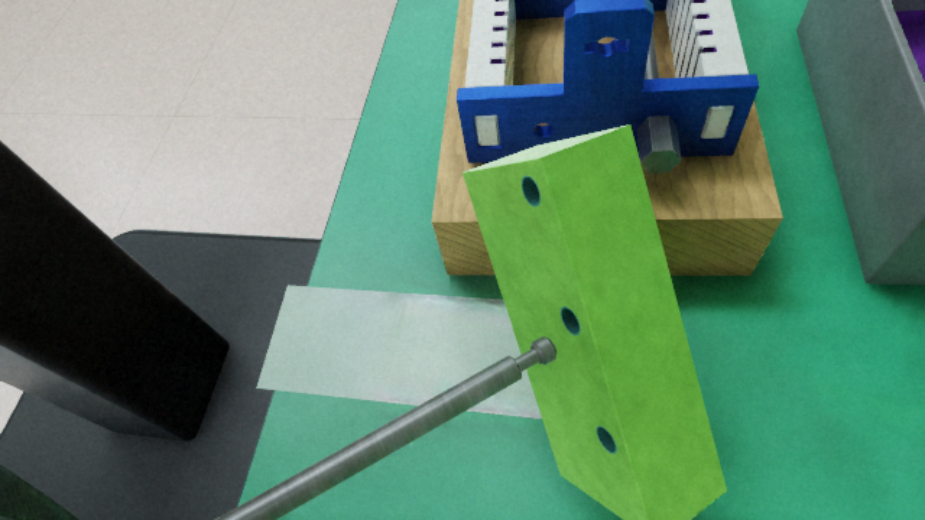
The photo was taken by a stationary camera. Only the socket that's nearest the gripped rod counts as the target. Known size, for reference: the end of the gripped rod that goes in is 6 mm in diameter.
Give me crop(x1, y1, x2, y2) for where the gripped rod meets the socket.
crop(420, 270, 610, 460)
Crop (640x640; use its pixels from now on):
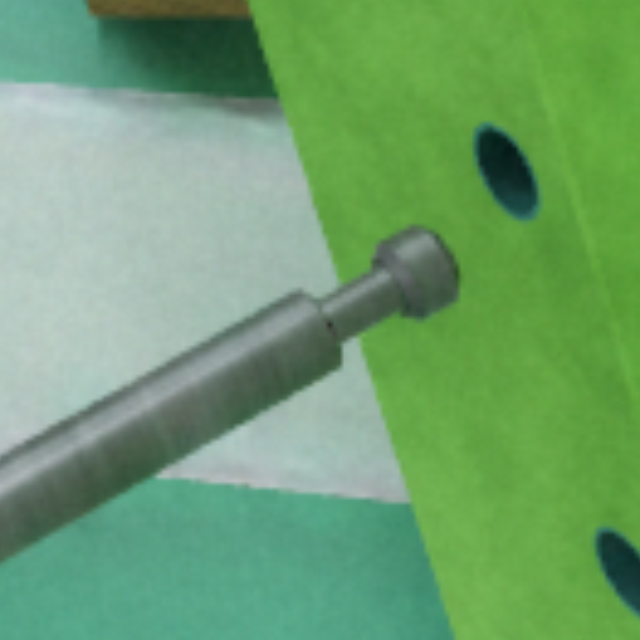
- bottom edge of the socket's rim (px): (528, 215)
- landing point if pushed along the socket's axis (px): (525, 215)
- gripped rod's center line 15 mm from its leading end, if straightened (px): (257, 352)
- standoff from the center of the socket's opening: 7.1 mm
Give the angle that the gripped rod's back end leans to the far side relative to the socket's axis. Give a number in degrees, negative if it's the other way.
+6
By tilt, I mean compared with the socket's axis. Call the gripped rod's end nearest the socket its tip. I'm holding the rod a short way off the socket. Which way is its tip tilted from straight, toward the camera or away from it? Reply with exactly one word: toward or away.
toward
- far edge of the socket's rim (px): (486, 182)
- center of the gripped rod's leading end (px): (442, 257)
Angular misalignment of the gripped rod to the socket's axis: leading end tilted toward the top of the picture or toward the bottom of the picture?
up
